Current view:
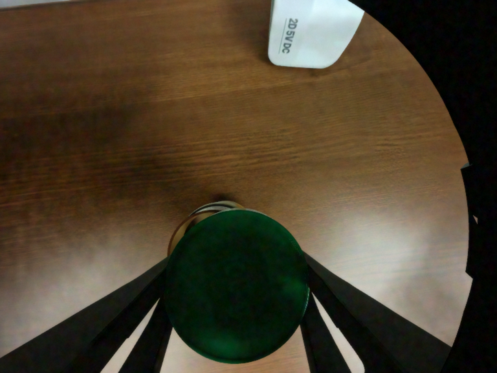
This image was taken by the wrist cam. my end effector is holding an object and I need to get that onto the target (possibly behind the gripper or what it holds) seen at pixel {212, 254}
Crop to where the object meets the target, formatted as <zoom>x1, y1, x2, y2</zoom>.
<zoom>120, 123, 370, 373</zoom>
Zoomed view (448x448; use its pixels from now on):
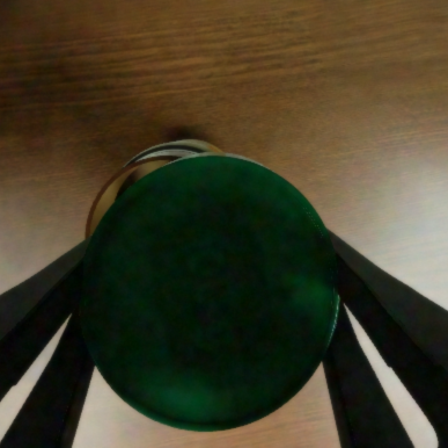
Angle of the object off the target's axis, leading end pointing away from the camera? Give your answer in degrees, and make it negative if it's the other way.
1.7
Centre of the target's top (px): [165, 235]
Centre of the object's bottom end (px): [213, 253]
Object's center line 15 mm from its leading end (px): [212, 278]
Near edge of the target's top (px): [189, 157]
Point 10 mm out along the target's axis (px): [158, 247]
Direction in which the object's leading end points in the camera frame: [-0.04, 0.08, 1.00]
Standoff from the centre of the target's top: 11.1 mm
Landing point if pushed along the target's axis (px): [214, 239]
